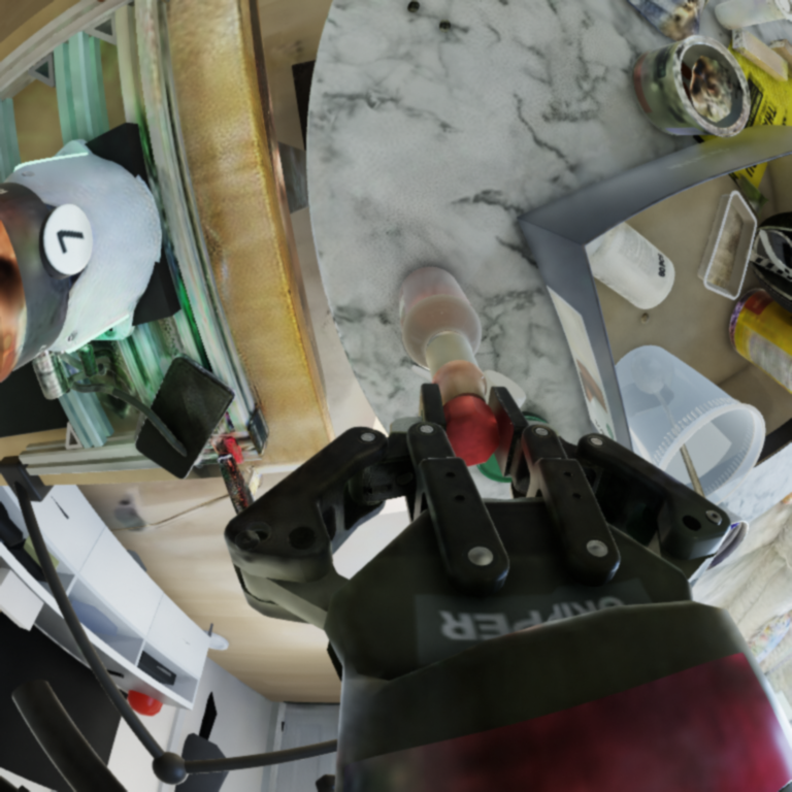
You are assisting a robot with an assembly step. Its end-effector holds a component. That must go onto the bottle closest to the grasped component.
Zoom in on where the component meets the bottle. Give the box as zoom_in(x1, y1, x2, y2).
zoom_in(400, 360, 510, 470)
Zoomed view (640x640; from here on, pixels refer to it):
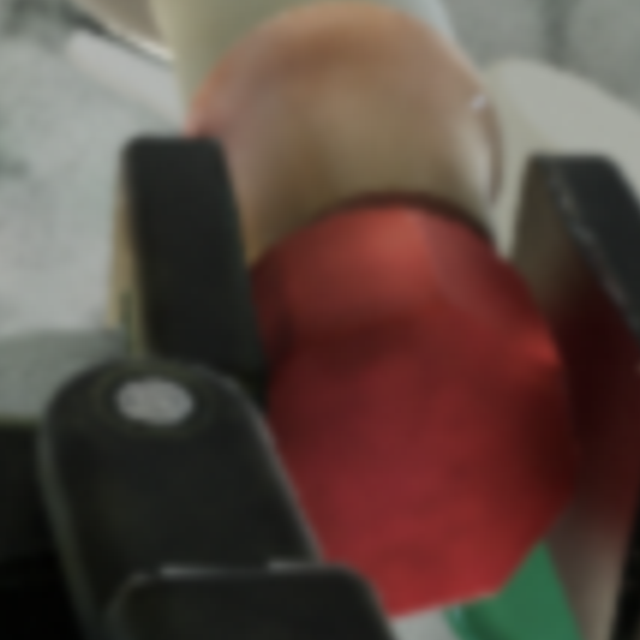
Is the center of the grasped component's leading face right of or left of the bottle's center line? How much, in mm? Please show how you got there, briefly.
Leading end at (371, 363), bottle at (384, 295)
Gap along the axis ≈ 7.7 mm
Pushed straight on, it lands at (355, 304)
Its miss has a component of 30.3 px left
Scale that way ≈ 13.55 px/mm
Offset = 30.3 / 13.55 = 2.2 mm
=> 2.2 mm left
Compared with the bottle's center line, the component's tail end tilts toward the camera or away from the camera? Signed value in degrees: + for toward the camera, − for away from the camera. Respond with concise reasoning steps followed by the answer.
Leading end at (371, 363)
10 mm back along its center line: (392, 437)
If it were straight, that would be at (394, 447)
The difference has a component of 9.4 px toward the camera
At about 11.71 px/mm, that's 9.4 / 11.71 = 0.8 mm
Its tail end leans asin(0.8 / 10) = 5° that way, so its leading end points away from the camera
=> 5
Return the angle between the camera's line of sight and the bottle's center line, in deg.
34
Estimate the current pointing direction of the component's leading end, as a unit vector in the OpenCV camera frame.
[0.01, -0.44, 0.90]
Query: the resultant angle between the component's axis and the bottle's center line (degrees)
5
